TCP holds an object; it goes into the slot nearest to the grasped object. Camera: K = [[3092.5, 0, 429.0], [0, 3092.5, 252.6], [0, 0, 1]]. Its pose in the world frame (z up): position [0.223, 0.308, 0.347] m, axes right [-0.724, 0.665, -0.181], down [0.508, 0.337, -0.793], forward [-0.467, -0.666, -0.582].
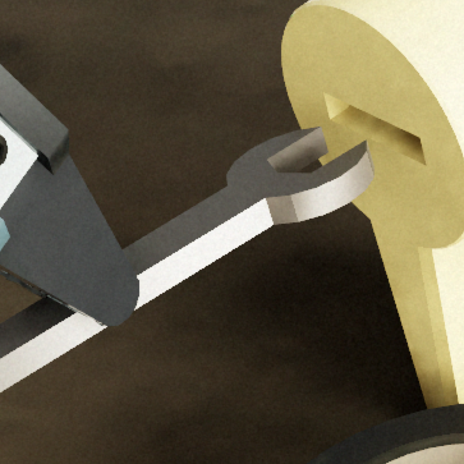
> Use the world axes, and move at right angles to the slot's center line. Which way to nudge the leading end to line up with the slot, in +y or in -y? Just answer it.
-y
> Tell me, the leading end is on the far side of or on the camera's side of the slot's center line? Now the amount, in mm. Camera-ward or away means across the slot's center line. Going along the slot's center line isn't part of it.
camera's side, 2.1 mm
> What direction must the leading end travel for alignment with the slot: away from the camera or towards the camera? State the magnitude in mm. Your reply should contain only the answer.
away, 2.1 mm
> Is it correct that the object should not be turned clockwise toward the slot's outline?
No
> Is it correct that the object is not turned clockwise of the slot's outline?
Yes
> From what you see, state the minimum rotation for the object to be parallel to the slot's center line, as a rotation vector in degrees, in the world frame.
[0, 3, -1]
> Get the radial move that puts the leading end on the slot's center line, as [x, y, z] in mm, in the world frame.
[0.0, -1.6, -1.3]
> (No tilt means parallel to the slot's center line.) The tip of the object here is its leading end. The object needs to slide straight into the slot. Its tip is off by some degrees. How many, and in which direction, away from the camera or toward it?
2 degrees, away from the camera.
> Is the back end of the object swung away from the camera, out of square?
No
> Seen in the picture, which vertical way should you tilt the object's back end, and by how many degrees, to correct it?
Down, 2°
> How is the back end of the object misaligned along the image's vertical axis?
Tilted up
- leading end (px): [347, 145]
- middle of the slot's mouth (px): [374, 128]
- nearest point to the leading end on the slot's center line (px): [342, 149]
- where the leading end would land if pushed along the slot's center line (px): [379, 124]
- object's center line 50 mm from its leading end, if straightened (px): [92, 316]
